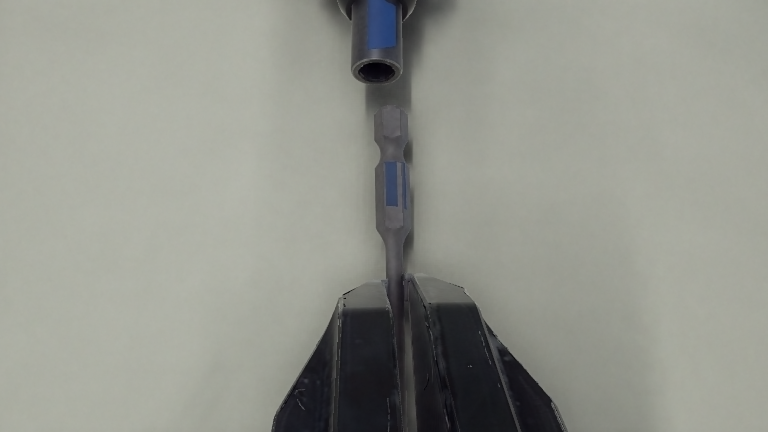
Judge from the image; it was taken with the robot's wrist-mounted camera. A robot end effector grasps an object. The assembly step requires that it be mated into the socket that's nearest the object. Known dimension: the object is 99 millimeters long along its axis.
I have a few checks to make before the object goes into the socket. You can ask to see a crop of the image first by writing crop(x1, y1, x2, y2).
crop(300, 20, 540, 260)
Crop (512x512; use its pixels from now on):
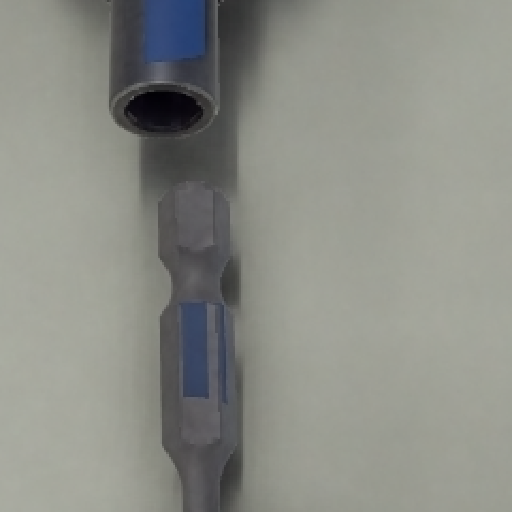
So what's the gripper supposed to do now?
Tilt the object's tail end 4 degrees towards the camera, pivoting on its leading end. Shift the object 2.8 mm left and 7.0 mm towards the camera. Then slide it straight in.
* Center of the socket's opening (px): (163, 112)
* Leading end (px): (193, 192)
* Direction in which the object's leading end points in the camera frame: [-0.02, -0.98, 0.21]
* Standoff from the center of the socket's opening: 4.6 mm
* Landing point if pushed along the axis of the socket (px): (193, 150)
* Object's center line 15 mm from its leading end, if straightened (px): (194, 335)
